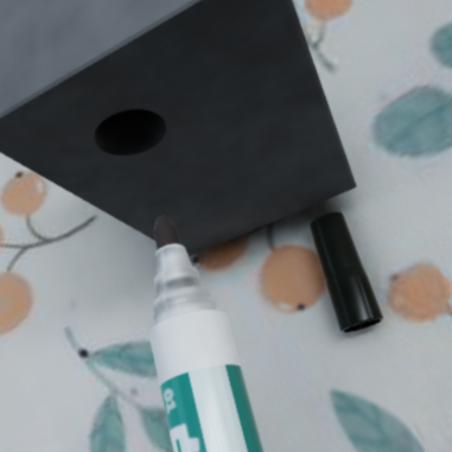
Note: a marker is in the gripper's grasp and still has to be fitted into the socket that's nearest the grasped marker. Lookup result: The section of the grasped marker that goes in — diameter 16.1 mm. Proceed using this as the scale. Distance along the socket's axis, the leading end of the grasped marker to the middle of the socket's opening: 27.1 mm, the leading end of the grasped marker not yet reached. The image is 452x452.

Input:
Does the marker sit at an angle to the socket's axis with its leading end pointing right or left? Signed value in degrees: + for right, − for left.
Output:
0.7
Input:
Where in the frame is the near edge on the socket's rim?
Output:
(124, 110)
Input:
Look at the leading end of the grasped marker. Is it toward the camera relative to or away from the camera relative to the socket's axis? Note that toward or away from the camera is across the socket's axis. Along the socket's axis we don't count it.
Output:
Toward
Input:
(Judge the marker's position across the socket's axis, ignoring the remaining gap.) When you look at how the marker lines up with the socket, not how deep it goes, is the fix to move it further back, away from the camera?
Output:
Yes
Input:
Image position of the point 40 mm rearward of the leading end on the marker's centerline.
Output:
(204, 393)
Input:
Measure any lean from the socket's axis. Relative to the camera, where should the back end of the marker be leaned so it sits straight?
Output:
Away from the camera
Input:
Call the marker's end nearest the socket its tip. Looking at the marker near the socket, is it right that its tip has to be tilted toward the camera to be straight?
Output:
Yes
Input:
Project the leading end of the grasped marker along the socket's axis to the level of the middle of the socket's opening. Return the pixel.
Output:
(135, 114)
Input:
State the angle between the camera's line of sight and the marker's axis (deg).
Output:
59.5 degrees
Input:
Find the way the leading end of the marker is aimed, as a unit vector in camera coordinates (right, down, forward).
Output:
[-0.24, -0.91, 0.33]
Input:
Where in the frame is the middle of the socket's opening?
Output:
(130, 133)
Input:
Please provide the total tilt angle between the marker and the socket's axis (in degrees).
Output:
4.4 degrees
